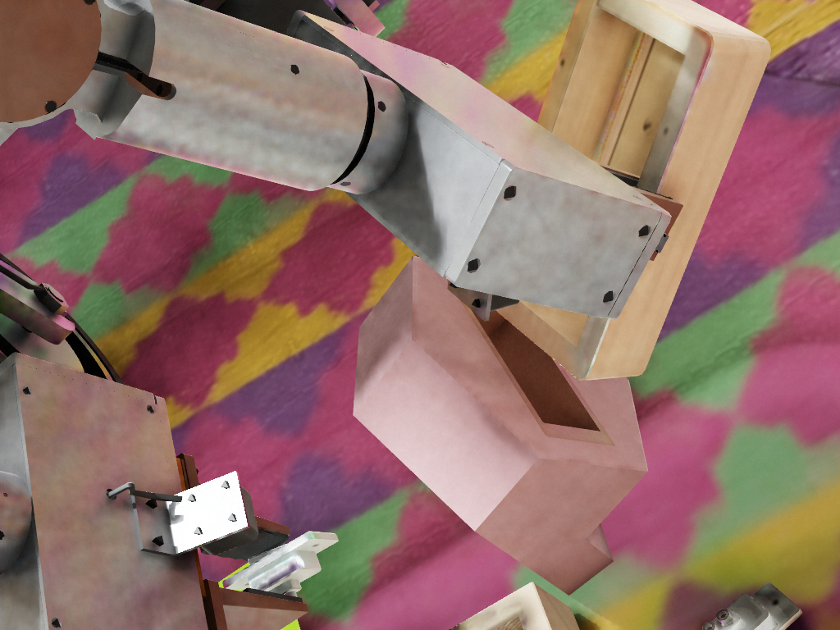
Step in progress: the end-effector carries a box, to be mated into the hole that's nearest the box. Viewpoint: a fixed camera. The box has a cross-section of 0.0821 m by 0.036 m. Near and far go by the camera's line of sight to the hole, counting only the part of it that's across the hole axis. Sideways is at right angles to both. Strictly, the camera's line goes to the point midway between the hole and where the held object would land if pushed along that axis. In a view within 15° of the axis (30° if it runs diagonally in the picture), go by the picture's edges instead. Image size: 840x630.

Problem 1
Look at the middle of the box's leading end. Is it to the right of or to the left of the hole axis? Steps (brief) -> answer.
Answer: Leading end at [557, 337], hole at [529, 360]
Gap along the axis ≈ 18.3 mm
Pushed straight in, it lands at [534, 364]
Its miss has a component of 6.6 px to the right
Scale that way ≈ 2.12 px/mm
Offset = 6.6 / 2.12 = 3.1 mm
=> Right
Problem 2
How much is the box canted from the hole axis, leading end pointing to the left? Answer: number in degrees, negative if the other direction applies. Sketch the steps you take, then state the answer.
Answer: Leading end at [557, 337]
50 mm back along its center line: [591, 242]
If it were straight, that would be at [622, 259]
The difference has a component of 34.4 px to the left
At about 2.21 px/mm, that's 34.4 / 2.21 = 15.6 mm
Its back end leans asin(15.6 / 50) = 18° that way, so its leading end points to the right
=> -18
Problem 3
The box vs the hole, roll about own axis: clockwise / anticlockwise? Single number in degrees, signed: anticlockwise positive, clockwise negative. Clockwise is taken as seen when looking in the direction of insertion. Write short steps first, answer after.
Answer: Across its leading end, its midline runs from [508, 297] to [609, 380]
Matched to the hole, that would run from [510, 297] to [607, 380]
So it's rolled about 2° anticlockwise
=> 2
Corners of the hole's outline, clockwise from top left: [460, 292], [516, 305], [600, 431], [543, 422]
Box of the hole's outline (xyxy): [460, 292, 600, 431]
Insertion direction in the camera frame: [-0.55, 0.71, 0.43]
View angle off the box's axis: 67°
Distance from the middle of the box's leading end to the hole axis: 3.1 mm
